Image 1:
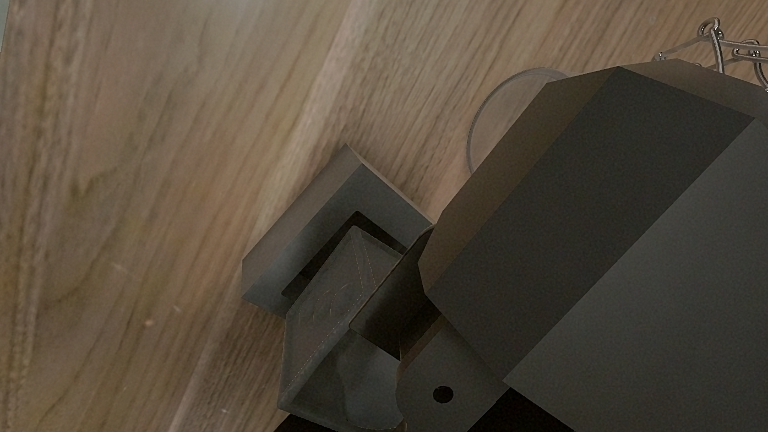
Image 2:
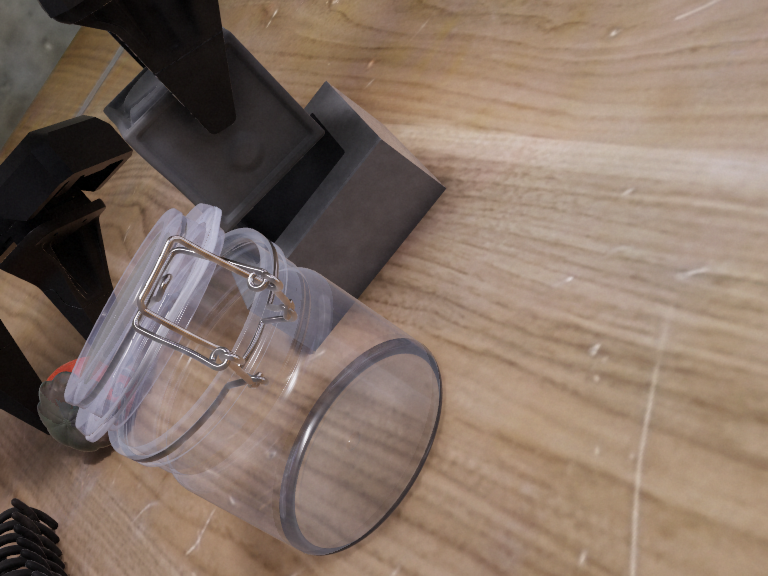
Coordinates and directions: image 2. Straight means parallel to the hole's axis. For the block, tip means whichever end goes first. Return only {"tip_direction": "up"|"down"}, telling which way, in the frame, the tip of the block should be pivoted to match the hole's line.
{"tip_direction": "up"}
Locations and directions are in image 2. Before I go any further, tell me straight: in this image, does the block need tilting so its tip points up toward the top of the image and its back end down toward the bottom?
Yes
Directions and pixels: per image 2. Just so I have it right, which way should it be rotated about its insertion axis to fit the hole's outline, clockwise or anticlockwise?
Clockwise
